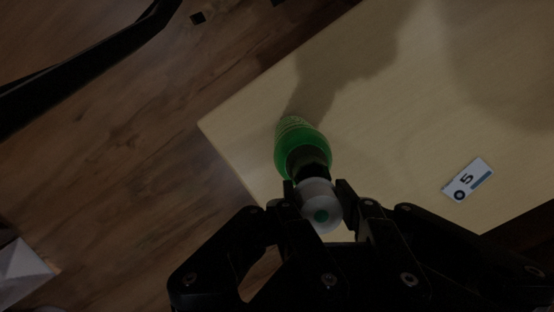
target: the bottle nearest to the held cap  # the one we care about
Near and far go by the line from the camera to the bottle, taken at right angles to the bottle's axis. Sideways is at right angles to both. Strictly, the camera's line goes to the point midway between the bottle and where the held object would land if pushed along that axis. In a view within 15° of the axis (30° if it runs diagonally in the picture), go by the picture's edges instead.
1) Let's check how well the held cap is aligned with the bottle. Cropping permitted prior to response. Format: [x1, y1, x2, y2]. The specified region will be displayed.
[260, 150, 360, 250]
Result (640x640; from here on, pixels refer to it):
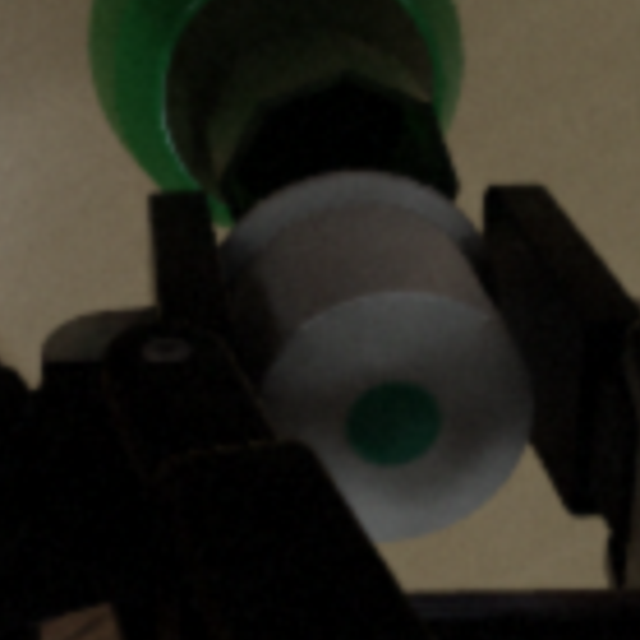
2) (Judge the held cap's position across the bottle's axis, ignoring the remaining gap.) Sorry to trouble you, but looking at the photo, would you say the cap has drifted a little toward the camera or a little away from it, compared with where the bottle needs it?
away
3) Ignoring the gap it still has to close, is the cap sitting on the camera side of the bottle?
No
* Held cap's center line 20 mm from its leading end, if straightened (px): [380, 396]
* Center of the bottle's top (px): [339, 185]
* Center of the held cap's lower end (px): [346, 307]
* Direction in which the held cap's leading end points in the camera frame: [-0.05, -0.32, 0.95]
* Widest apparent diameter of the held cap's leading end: 302 px
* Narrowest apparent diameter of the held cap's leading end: 265 px
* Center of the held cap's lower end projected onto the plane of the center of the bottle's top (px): [337, 286]
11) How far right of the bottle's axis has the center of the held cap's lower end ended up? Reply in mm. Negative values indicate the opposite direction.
-4.9
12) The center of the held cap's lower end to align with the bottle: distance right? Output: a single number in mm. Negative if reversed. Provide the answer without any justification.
4.9
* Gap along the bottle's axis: 5.6 mm
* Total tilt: 4 deg
